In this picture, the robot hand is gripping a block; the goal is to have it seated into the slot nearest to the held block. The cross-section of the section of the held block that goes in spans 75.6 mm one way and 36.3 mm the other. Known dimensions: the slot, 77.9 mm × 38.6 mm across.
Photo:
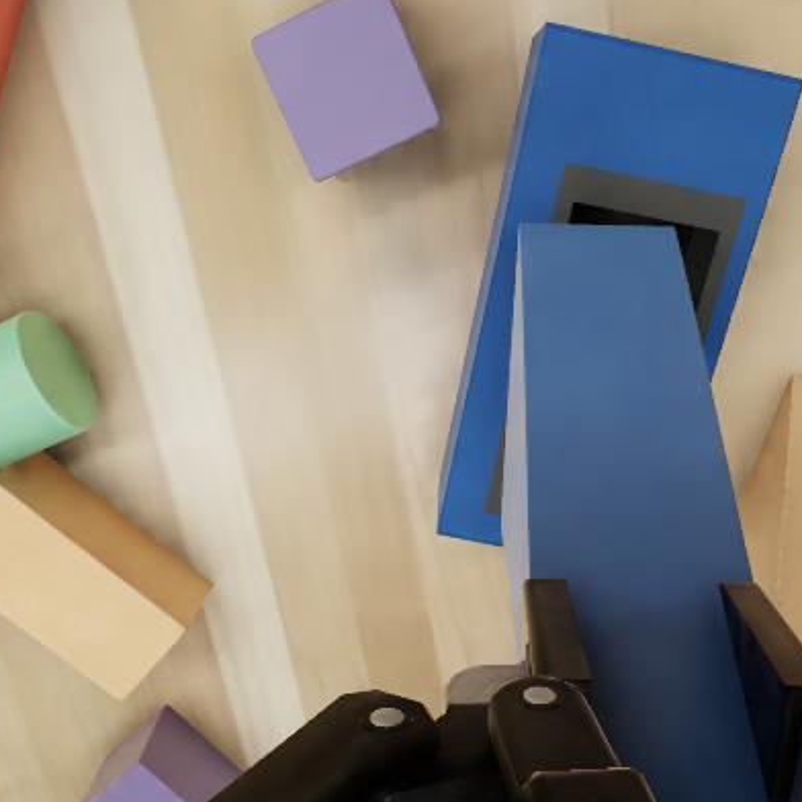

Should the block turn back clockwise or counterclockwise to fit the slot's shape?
clockwise
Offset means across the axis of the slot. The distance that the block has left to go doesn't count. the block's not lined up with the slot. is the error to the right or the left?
to the left
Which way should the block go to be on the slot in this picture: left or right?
right
